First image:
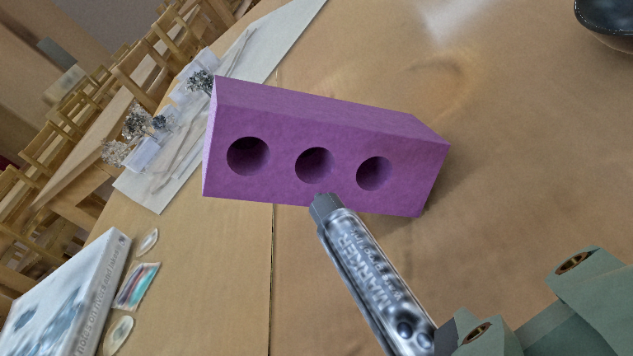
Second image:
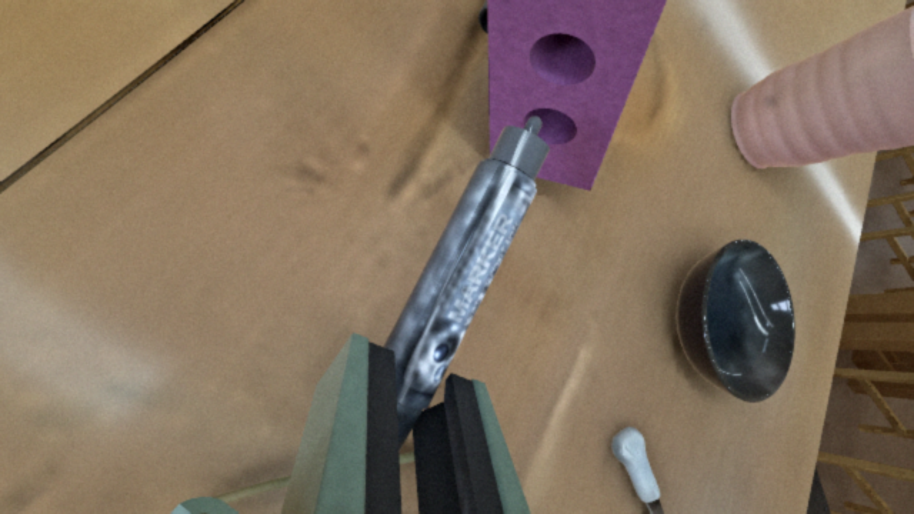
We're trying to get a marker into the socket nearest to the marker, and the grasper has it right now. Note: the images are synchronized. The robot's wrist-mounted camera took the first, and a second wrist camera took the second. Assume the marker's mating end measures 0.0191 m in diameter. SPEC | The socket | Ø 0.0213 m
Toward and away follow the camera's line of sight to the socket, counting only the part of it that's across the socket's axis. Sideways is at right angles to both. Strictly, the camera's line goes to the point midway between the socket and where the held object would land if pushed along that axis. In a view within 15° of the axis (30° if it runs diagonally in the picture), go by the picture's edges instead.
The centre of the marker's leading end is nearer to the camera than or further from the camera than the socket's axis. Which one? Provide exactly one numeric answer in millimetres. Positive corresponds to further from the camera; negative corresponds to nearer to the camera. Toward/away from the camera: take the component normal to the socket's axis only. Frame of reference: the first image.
-3.1
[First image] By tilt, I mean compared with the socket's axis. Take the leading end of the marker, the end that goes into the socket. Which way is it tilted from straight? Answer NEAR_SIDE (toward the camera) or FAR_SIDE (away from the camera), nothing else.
NEAR_SIDE
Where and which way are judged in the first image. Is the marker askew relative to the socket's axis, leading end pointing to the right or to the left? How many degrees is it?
5.5° left
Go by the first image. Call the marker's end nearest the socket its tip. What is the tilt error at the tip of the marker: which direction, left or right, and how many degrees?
Left, 5.5°
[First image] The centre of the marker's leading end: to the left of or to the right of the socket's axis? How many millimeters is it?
5.3 mm left
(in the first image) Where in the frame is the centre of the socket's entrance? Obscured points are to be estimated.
(315, 165)
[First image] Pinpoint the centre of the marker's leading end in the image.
(316, 193)
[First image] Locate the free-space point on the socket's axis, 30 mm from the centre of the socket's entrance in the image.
(331, 196)
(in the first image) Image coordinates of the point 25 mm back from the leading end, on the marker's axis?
(342, 234)
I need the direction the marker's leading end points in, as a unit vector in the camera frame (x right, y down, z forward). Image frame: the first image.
[-0.43, -0.64, 0.64]
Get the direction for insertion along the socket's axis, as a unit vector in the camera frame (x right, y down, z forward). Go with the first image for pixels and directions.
[-0.24, -0.48, 0.85]
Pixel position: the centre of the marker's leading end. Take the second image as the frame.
(537, 117)
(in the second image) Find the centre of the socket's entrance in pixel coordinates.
(561, 60)
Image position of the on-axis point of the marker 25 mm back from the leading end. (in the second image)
(498, 193)
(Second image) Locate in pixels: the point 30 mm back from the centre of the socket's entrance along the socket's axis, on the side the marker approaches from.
(536, 136)
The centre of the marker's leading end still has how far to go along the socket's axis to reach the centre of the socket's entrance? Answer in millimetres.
28.0 mm
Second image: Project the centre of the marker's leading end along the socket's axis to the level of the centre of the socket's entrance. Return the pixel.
(562, 45)
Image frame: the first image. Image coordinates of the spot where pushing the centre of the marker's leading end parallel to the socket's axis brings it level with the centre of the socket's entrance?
(303, 165)
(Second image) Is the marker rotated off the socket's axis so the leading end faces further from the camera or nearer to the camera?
Nearer
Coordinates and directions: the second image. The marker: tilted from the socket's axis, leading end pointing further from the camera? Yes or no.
No
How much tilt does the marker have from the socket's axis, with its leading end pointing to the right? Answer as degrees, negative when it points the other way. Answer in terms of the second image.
8.4
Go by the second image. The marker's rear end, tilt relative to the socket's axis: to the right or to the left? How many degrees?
8.4° left
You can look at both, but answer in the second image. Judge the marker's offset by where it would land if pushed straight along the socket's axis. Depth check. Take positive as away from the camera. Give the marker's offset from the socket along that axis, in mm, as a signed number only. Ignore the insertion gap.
-5.9
